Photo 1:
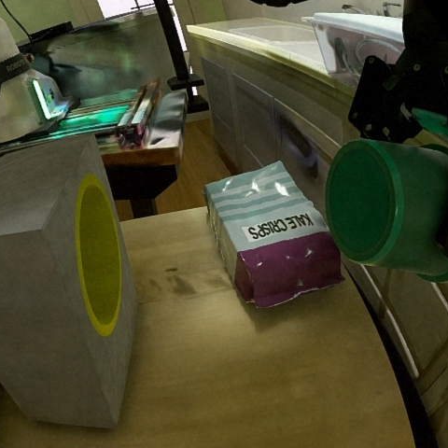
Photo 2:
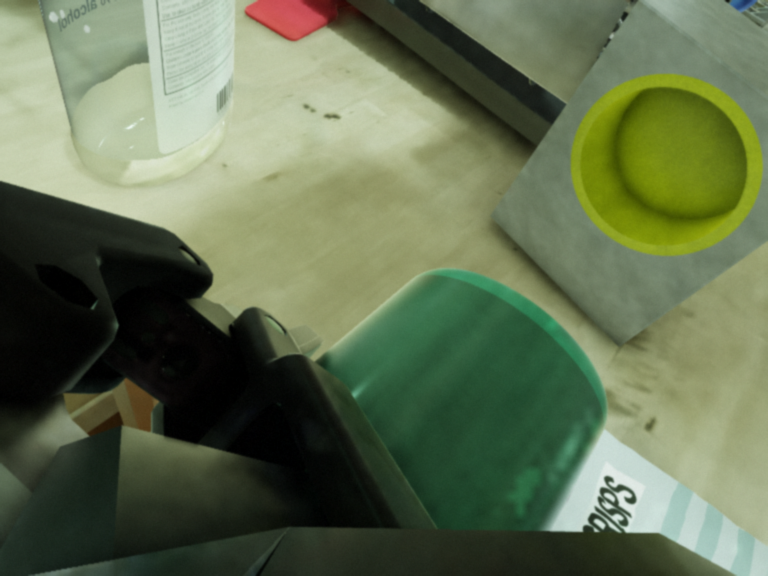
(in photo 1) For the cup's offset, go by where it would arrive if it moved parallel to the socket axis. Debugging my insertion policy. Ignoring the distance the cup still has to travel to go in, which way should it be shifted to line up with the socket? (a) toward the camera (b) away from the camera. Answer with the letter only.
a
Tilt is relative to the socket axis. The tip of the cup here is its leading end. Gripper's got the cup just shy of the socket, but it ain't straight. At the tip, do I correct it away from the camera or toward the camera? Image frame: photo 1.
Away
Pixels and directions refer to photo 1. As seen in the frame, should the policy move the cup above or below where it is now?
Below
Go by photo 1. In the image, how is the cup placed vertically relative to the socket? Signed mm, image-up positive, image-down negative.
+16.8 mm
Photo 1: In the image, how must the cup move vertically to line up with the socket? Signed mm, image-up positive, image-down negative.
-16.8 mm
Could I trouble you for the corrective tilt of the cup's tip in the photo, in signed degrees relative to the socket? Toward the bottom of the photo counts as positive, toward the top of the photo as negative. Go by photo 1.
+5°
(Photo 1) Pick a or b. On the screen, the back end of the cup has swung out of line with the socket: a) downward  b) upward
a
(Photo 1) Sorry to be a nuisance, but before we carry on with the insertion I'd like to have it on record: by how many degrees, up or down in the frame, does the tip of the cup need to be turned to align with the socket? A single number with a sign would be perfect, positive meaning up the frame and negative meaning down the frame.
-5°
